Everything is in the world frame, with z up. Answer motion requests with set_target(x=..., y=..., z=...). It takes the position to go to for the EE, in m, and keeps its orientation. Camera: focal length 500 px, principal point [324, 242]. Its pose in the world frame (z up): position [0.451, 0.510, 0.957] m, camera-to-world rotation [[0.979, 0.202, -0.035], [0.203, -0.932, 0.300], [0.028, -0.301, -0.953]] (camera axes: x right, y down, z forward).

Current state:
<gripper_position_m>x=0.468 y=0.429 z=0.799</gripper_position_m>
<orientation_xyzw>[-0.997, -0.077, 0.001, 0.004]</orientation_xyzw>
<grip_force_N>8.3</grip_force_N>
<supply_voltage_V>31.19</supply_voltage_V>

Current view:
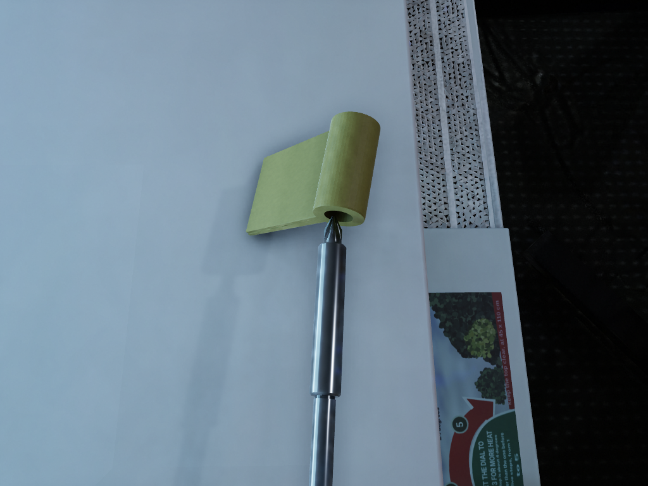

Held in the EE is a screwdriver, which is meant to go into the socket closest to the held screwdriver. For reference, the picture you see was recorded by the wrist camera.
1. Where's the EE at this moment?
x=0.468 y=0.429 z=0.799
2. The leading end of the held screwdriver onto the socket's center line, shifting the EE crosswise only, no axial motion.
set_target(x=0.470, y=0.429, z=0.799)
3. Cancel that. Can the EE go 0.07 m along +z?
set_target(x=0.468, y=0.429, z=0.869)
